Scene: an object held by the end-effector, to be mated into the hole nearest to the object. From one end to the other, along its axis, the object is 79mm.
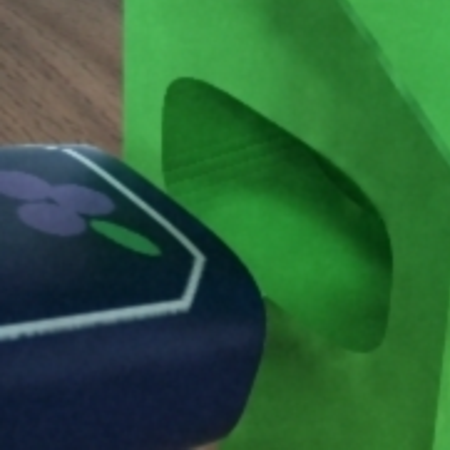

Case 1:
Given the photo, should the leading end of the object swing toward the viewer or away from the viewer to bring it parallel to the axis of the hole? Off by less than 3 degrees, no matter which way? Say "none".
toward

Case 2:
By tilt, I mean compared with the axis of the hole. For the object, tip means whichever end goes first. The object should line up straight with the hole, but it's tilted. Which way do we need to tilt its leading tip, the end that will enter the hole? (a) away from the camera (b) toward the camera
b
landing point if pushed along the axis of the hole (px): (248, 246)
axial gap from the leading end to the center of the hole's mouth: 12 mm
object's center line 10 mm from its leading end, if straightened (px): (44, 322)
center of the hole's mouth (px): (267, 209)
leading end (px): (145, 284)

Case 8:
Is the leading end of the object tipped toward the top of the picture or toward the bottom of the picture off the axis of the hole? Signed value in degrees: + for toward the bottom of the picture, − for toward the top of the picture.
+12.5

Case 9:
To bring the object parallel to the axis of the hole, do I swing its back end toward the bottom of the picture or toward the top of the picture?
down

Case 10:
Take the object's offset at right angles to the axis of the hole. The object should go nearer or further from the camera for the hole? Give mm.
Nearer, 6 mm.

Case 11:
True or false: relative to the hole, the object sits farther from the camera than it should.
True
